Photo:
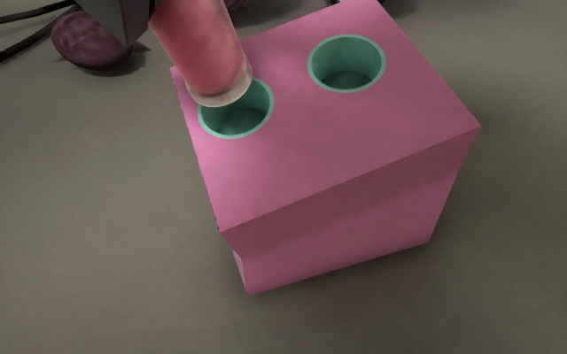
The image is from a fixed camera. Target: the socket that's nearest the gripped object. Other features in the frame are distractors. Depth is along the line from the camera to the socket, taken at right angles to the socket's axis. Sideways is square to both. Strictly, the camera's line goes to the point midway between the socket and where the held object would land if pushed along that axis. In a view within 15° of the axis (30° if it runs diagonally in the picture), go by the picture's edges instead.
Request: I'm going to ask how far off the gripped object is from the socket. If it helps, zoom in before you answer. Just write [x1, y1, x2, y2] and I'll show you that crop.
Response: [110, 0, 330, 220]
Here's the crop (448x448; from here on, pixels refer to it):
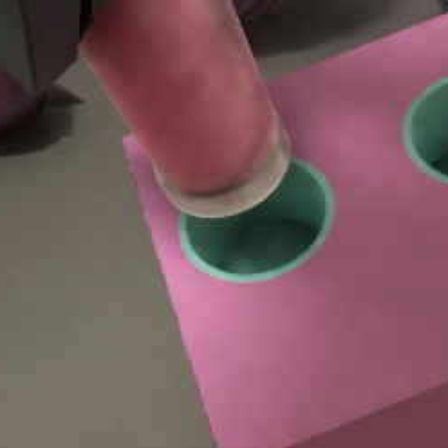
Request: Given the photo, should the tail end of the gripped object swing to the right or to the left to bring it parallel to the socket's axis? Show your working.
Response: Leading end at (226, 164)
20 mm back along its center line: (174, 62)
If it were straight, that would be at (182, 59)
The difference has a component of 9.5 px to the left
At about 7.63 px/mm, that's 9.5 / 7.63 = 1.2 mm
Its tail end leans asin(1.2 / 20) = 3° that way, so its leading end points to the right
Answer: Right
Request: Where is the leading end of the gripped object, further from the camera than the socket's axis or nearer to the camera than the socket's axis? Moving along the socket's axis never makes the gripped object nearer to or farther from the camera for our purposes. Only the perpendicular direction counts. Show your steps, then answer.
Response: Leading end at (226, 164), socket at (255, 214)
Gap along the axis ≈ 6.0 mm
Pushed straight in, it lands at (237, 190)
Its miss has a component of 28.4 px further from the camera
Scale that way ≈ 4.71 px/mm
Offset = 28.4 / 4.71 = 6.0 mm
Answer: Further
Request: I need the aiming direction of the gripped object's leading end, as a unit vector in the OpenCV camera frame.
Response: [0.21, 0.45, 0.87]
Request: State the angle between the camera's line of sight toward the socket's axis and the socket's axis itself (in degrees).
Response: 42
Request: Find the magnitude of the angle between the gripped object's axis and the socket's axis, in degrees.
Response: 4
